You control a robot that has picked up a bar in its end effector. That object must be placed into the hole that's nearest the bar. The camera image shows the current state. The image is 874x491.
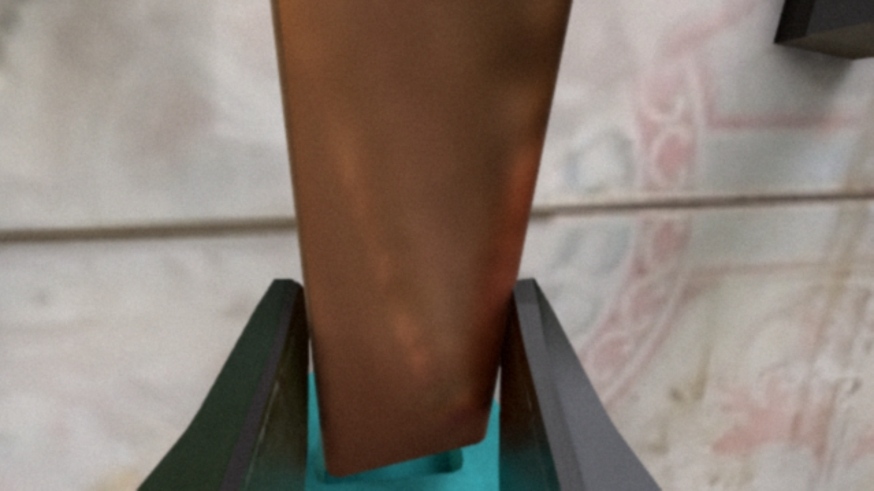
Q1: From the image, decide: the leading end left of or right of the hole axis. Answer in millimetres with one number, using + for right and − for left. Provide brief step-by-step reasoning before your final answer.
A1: Leading end at (400, 416), hole at (389, 436)
Gap along the axis ≈ 17.0 mm
Pushed straight in, it lands at (399, 459)
Its miss has a component of 10.9 px right
Scale that way ≈ 3.92 px/mm
Offset = 10.9 / 3.92 = 2.8 mm
Answer: 2.8
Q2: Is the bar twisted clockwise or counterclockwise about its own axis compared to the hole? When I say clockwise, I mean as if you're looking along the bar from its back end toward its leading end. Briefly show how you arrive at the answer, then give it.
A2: Across its leading end, its midline runs from (320, 433) to (473, 400)
Matched to the hole, that would run from (320, 422) to (476, 411)
So it's rolled about 10° counterclockwise
Answer: counterclockwise
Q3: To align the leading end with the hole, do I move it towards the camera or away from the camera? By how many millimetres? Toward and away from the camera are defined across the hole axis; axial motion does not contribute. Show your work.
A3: Leading end at (400, 416), hole at (389, 436)
Gap along the axis ≈ 17.0 mm
Pushed straight in, it lands at (399, 459)
Its miss has a component of 23.6 px towards the camera
Scale that way ≈ 3.55 px/mm
Offset = 23.6 / 3.55 = 6.6 mm
Answer: away, 6.6 mm
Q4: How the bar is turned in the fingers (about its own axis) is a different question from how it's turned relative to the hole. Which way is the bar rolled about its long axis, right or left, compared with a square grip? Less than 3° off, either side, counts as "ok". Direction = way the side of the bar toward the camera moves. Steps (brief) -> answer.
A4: Across its leading end, its midline runs from (320, 433) to (473, 400)
Square in the fingers, that would run from (321, 415) to (477, 417)
So it's rolled about 15° right
Answer: right
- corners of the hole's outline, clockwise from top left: (320, 404), (451, 395), (465, 471), (313, 485)
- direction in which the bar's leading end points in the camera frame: [-0.07, 0.83, 0.55]
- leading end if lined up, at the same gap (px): (388, 393)
